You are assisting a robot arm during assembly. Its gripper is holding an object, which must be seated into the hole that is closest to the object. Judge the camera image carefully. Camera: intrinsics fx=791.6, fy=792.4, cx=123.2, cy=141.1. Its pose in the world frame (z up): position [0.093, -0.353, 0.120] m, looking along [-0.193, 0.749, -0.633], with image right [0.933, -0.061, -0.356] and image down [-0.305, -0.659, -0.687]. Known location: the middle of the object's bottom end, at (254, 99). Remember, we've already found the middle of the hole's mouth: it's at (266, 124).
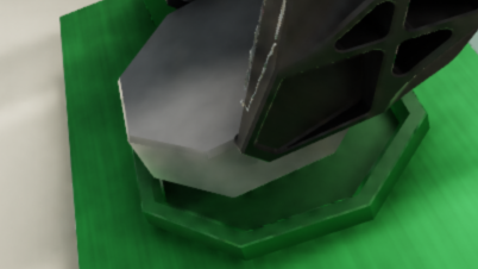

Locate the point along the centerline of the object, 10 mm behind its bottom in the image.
(233, 61)
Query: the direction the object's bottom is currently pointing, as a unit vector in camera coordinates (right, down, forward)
[0.47, 0.65, 0.60]
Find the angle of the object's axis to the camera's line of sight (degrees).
51
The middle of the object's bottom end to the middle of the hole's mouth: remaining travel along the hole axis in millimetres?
7.4 mm
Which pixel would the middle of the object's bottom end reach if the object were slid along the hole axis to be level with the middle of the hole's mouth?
(264, 127)
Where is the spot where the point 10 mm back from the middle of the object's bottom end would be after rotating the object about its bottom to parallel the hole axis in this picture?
(240, 58)
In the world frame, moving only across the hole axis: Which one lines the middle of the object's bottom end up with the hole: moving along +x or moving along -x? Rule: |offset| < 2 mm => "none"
none
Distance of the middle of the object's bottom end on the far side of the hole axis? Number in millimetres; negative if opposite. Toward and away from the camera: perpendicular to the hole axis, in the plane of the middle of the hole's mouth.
-0.6
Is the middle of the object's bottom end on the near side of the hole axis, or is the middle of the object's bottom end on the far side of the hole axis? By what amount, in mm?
0.6 mm to the near side
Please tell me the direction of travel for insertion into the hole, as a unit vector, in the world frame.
[0.00, 0.00, -1.00]
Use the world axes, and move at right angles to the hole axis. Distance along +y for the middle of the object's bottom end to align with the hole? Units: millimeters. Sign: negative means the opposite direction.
0.6
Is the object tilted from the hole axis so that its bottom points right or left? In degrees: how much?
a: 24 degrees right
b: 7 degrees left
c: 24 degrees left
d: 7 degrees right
d
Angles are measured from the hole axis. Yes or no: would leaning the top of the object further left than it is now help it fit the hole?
no
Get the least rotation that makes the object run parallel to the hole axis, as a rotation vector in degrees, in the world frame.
[0, 7, 0]
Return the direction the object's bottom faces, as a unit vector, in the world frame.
[0.12, -0.01, -0.99]
